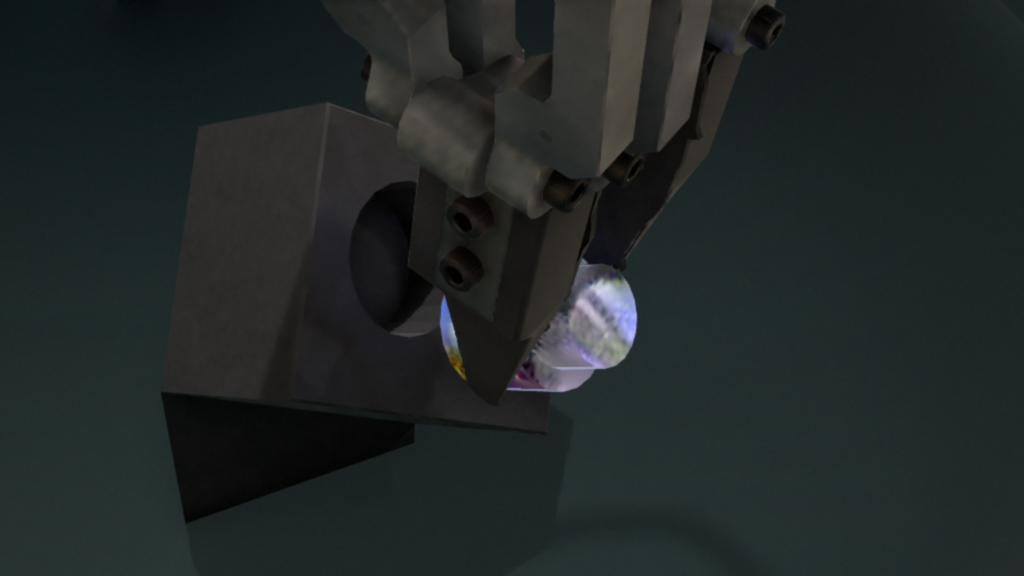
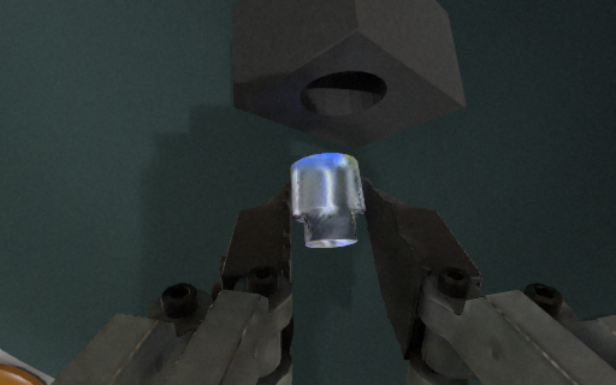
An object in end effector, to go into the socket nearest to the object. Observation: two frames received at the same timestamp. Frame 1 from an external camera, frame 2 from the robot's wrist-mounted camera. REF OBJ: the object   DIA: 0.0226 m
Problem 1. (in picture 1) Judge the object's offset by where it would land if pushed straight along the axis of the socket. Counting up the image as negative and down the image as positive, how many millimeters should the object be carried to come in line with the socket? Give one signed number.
-11.4 mm
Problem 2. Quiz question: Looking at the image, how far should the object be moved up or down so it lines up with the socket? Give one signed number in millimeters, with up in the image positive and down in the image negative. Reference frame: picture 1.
+11.4 mm
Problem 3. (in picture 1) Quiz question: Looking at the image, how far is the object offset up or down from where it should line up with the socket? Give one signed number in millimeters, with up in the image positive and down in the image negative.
-11.4 mm
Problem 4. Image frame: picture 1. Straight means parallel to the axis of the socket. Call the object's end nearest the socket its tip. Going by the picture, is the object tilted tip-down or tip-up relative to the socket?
tip-down
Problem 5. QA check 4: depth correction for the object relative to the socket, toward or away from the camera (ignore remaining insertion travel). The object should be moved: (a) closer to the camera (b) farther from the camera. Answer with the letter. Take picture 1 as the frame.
b
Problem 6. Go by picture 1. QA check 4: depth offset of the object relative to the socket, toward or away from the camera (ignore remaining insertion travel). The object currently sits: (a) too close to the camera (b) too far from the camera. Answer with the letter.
a
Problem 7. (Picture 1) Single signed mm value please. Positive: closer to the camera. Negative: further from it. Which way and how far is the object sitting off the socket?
1.0
